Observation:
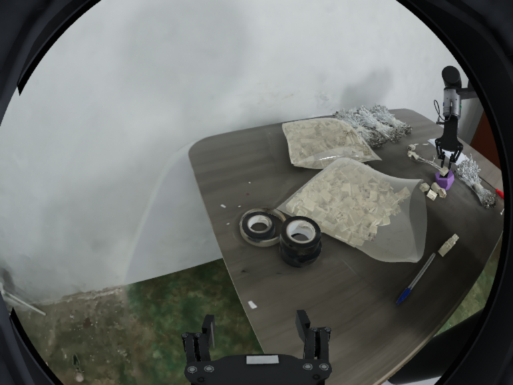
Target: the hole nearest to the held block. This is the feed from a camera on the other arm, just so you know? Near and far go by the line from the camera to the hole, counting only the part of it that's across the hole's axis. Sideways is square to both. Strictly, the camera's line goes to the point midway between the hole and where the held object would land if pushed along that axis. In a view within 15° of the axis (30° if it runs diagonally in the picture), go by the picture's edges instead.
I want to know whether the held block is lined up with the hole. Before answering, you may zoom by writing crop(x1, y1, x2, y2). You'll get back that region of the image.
crop(400, 140, 500, 240)
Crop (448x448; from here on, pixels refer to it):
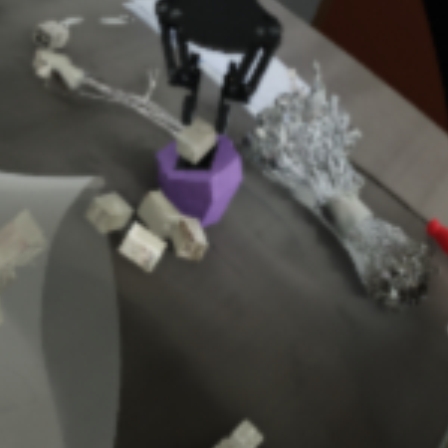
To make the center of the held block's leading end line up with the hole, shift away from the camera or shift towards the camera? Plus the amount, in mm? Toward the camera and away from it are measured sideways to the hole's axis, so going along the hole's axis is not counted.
Unclear from this view: probably between 6.0 mm towards and 9.0 mm away. I'd look again from closer, or from another side.
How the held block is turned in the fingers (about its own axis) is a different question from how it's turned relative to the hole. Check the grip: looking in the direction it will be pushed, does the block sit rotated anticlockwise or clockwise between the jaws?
It sits rotated clockwise between the jaws.
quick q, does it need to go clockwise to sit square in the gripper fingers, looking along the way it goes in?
no
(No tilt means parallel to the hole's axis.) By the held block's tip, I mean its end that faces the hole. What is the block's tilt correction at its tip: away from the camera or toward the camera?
The tip needs 14° toward the camera.
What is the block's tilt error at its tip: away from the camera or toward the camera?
The tip is off by 14° away from the camera.
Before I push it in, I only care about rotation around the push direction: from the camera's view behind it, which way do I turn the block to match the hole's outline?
Counterclockwise
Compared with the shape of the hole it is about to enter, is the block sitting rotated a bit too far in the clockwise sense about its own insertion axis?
Yes
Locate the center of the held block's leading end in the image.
(196, 147)
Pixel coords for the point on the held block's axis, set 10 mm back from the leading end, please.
(196, 136)
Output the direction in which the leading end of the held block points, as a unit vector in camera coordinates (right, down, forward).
[0.55, 0.63, 0.55]
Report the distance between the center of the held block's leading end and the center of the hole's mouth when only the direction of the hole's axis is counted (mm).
5.6
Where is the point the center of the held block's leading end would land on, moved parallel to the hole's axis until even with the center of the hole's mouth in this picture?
(197, 154)
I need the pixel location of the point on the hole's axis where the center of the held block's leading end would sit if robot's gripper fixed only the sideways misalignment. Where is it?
(196, 148)
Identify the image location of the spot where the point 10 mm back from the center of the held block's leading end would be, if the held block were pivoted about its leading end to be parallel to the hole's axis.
(194, 134)
